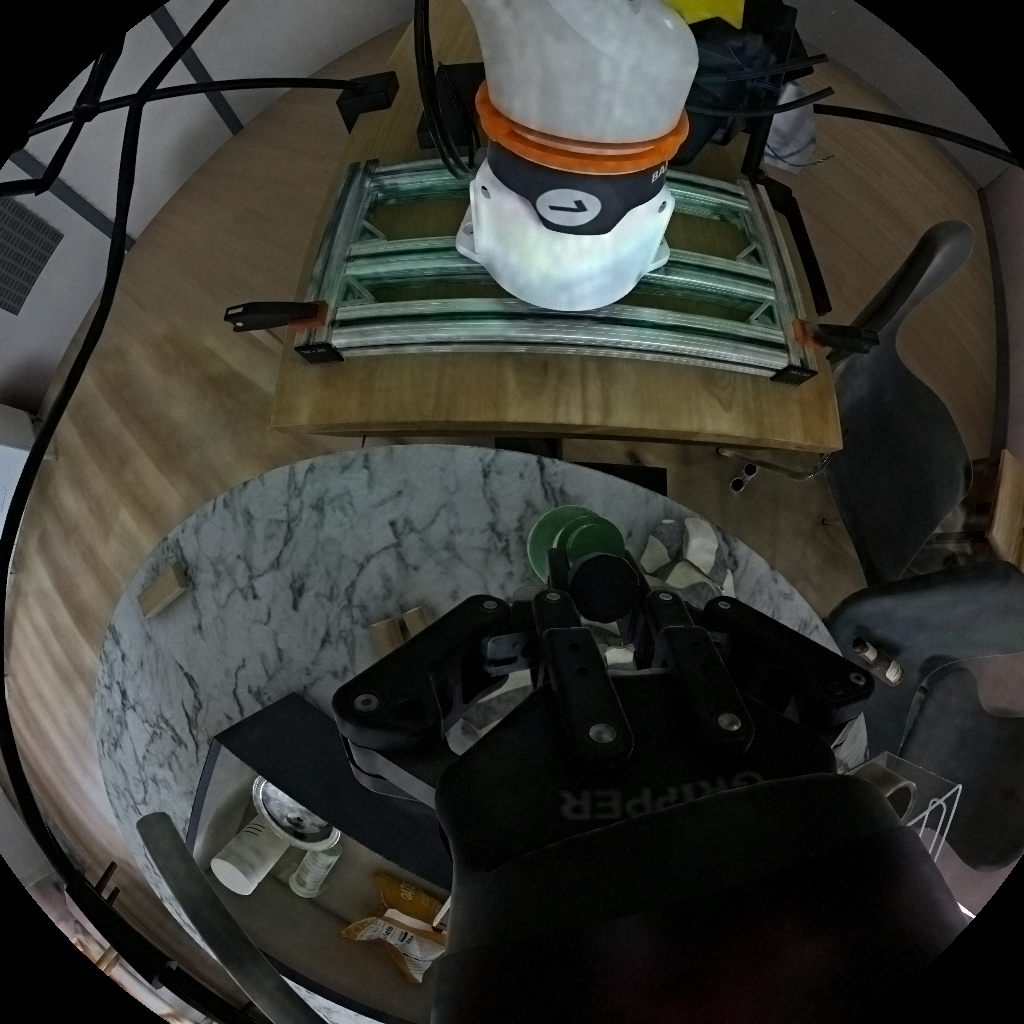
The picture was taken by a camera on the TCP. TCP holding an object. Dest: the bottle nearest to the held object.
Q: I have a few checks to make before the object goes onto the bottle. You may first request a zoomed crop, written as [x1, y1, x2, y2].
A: [510, 480, 710, 680]
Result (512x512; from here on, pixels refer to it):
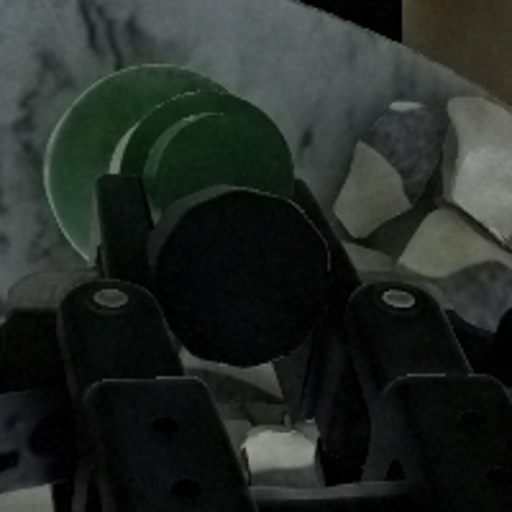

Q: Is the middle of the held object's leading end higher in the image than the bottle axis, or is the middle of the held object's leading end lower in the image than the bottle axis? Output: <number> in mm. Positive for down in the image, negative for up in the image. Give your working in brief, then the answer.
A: Leading end at (222, 268), bottle at (225, 183)
Gap along the axis ≈ 6.3 mm
Pushed straight on, it lands at (215, 263)
Its miss has a component of 80.1 px down in the image
Scale that way ≈ 7.07 px/mm
Offset = 80.1 / 7.07 = 11.3 mm
Final answer: 11.3

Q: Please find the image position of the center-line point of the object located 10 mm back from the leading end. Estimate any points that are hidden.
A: (236, 277)

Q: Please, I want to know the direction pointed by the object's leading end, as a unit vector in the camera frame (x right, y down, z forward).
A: [0.02, 0.05, 1.00]

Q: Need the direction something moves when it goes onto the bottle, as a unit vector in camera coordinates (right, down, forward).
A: [0.03, 0.07, 1.00]
